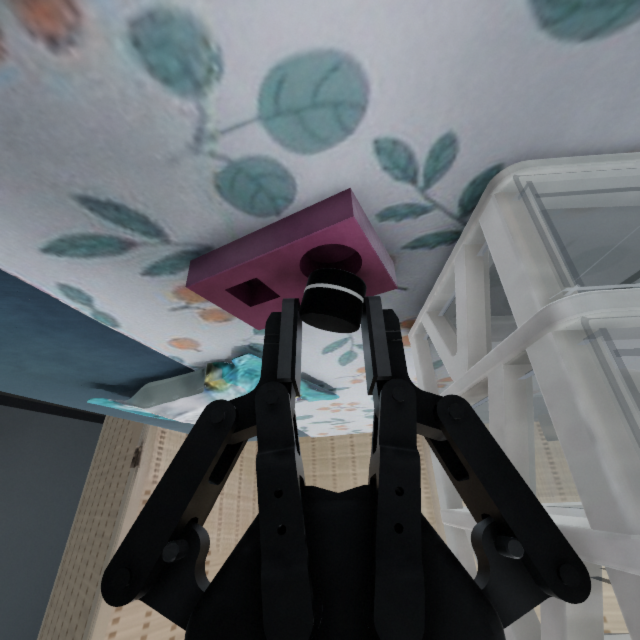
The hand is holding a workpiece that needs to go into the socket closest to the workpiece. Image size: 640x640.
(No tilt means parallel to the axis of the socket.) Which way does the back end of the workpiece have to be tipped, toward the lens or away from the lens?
Toward the lens

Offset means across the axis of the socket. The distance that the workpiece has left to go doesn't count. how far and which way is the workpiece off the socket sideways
2.9 mm right

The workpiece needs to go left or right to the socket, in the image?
Left

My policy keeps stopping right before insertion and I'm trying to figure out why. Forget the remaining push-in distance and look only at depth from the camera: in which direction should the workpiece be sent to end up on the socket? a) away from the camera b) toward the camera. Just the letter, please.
b

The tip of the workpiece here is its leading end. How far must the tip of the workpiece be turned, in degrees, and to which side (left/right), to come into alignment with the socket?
15.9 degrees, left

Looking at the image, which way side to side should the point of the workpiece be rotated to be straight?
Left

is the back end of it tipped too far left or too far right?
left
